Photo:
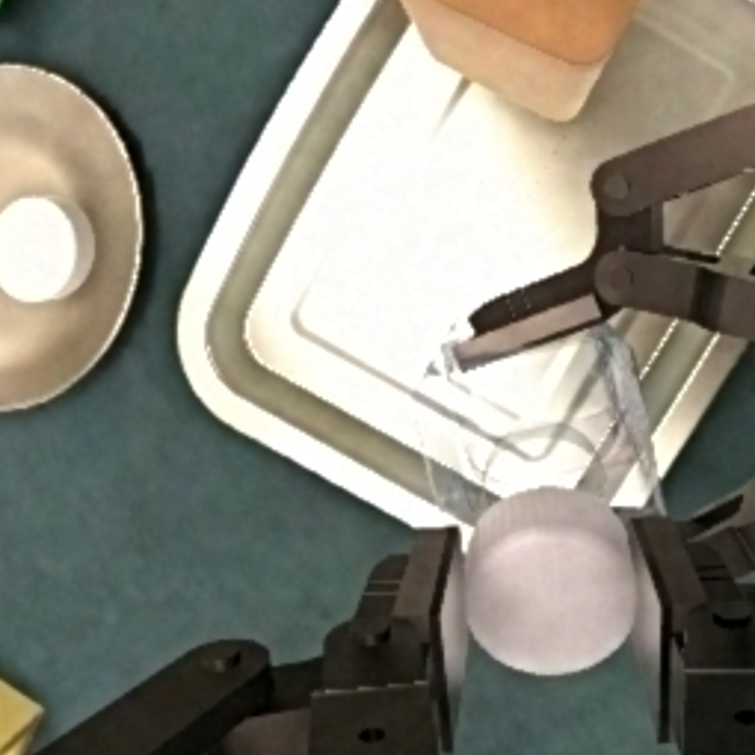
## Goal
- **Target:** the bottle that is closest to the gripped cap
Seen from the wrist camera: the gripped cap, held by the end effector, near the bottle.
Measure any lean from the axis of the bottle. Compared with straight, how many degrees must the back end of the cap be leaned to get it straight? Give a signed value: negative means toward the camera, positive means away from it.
-8.6°
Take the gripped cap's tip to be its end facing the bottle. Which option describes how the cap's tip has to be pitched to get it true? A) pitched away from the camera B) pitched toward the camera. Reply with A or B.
A
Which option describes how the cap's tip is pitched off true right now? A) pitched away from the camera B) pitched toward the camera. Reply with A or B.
B
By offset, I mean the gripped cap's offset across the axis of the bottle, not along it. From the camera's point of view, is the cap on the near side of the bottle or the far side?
The far side.
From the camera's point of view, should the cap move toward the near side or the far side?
Toward the near side.
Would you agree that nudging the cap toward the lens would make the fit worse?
No
